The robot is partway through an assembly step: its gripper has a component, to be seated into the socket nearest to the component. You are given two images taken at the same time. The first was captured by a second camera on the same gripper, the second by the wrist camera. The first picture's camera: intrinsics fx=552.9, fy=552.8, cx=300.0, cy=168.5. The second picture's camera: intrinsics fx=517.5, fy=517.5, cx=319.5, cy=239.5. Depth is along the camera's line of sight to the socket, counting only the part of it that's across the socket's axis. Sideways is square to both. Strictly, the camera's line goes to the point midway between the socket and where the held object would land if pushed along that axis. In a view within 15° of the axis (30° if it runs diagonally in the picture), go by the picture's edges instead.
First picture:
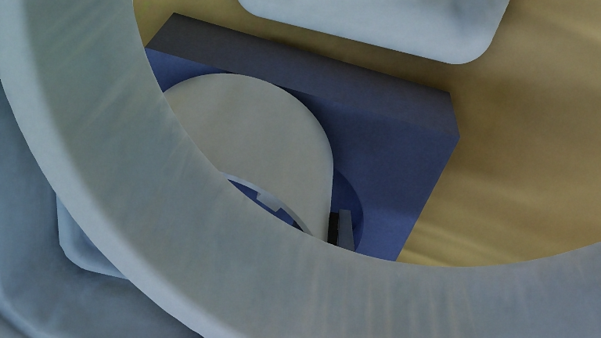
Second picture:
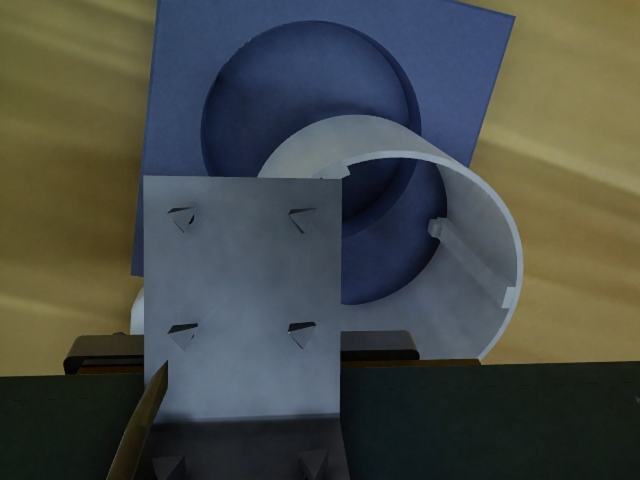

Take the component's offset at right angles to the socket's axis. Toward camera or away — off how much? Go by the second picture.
35 mm away from the camera.

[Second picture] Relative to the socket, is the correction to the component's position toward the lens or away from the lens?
Toward the lens
